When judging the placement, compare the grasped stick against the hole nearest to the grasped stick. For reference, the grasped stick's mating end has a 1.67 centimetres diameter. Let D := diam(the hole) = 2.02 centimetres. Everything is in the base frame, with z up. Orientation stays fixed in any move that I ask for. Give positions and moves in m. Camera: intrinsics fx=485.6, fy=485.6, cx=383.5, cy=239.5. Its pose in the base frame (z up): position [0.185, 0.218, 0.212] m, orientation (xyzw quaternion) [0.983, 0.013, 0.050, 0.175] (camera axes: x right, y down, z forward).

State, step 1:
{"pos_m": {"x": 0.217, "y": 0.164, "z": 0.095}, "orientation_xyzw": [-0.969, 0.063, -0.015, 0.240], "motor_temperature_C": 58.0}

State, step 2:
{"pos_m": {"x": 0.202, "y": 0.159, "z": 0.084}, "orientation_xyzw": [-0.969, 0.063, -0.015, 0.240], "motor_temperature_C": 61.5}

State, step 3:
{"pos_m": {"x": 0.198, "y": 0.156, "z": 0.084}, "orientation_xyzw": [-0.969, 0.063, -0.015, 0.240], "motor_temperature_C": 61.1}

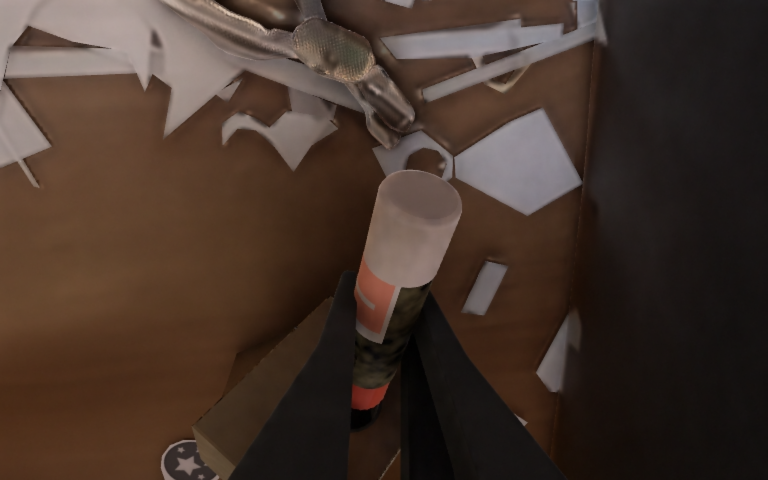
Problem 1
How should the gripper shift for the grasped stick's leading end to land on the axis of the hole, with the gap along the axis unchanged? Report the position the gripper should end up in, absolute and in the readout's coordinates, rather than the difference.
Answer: {"x": 0.196, "y": 0.157, "z": 0.083}

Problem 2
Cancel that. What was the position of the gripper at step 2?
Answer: {"x": 0.202, "y": 0.159, "z": 0.084}

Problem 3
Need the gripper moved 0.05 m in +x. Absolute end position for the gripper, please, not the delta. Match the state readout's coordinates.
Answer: {"x": 0.248, "y": 0.156, "z": 0.084}
